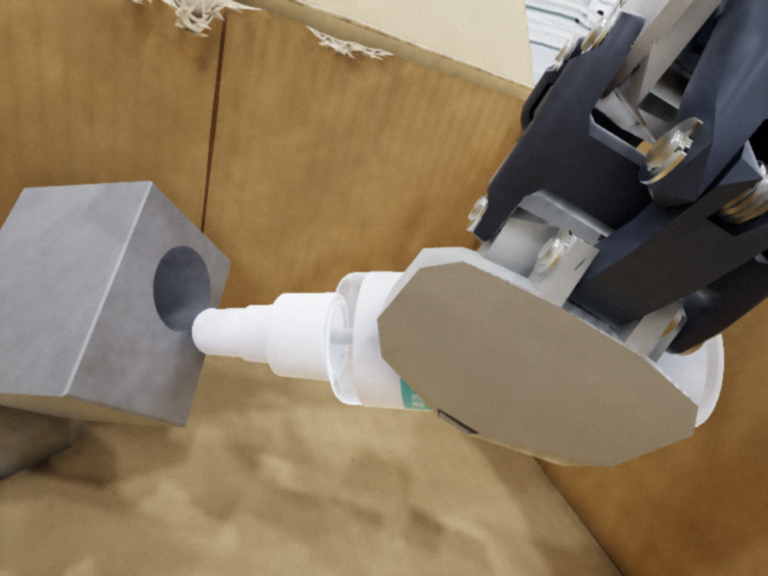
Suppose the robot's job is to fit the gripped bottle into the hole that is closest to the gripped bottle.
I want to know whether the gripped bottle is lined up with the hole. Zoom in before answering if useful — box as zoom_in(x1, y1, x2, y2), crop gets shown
zoom_in(90, 170, 400, 480)
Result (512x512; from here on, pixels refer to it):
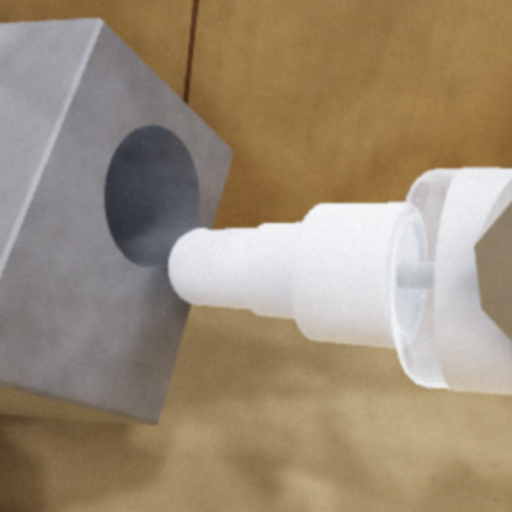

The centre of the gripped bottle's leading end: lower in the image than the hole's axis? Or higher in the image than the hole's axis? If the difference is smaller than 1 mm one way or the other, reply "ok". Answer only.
Lower

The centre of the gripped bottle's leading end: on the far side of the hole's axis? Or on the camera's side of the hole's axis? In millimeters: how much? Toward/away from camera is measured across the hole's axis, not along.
Far side, 6.9 mm

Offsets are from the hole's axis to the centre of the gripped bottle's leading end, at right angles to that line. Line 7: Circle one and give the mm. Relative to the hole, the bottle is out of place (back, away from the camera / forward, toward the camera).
Back, away from the camera, 6.9 mm

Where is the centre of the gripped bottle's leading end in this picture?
(190, 265)

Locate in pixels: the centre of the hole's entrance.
(156, 196)

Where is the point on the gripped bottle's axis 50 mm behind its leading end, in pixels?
(436, 276)

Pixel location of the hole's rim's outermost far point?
(199, 200)

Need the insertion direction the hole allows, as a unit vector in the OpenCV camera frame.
[-0.98, 0.00, 0.20]

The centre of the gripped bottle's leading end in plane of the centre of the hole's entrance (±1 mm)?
No

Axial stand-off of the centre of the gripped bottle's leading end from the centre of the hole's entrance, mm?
3.0 mm

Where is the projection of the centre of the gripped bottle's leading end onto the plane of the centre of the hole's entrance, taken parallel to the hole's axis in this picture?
(176, 265)

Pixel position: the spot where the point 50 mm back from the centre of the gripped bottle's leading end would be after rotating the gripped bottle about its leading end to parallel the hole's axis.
(436, 271)
